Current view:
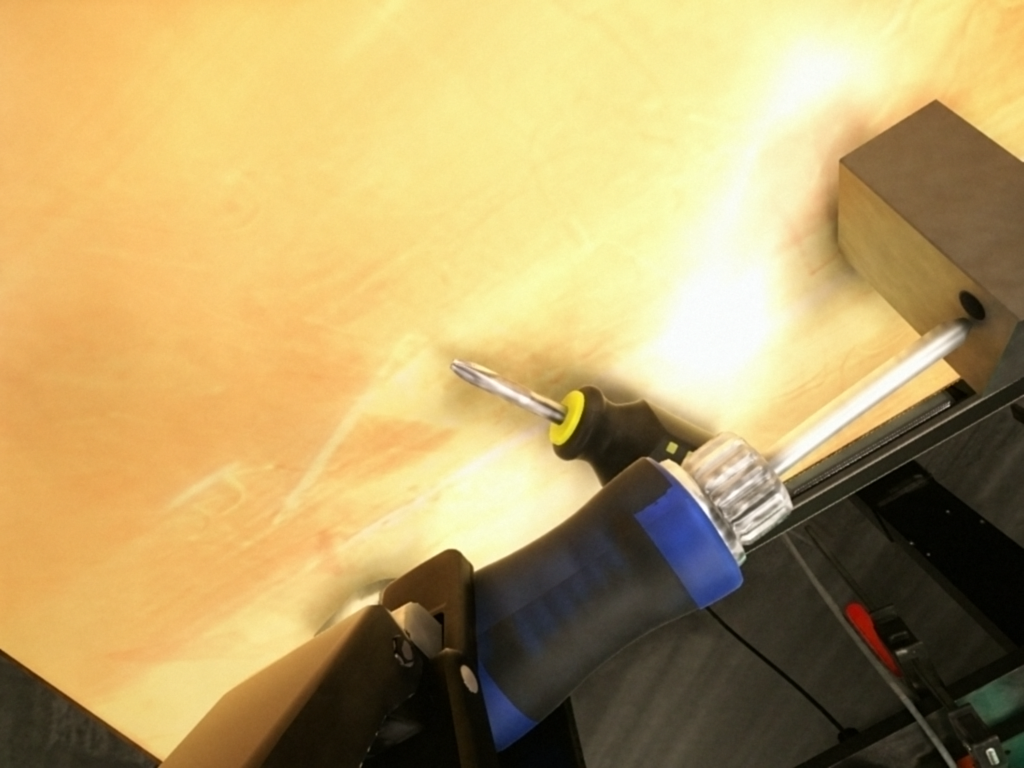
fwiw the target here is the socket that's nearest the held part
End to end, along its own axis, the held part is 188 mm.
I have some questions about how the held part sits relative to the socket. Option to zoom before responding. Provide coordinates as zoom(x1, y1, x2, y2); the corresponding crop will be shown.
zoom(840, 230, 1020, 410)
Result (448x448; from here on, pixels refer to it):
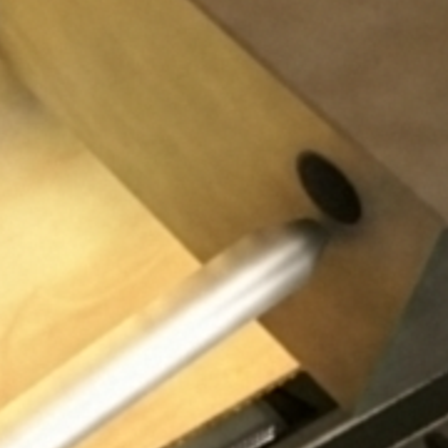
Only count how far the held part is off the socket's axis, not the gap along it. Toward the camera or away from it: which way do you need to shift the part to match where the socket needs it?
Toward
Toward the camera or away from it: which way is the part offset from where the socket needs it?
Away
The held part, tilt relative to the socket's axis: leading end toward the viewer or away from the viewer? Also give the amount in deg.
7° away
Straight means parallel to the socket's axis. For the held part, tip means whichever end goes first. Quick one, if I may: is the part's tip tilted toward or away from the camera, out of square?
Away
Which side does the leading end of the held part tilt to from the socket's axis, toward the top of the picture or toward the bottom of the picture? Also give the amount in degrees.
6° up
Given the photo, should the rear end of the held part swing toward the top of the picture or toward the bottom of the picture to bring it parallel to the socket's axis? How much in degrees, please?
6° up
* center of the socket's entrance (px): (330, 189)
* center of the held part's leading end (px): (315, 231)
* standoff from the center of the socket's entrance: 0.000 m
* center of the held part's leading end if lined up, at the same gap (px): (326, 192)
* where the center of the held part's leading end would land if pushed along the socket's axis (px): (319, 229)
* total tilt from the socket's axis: 9°
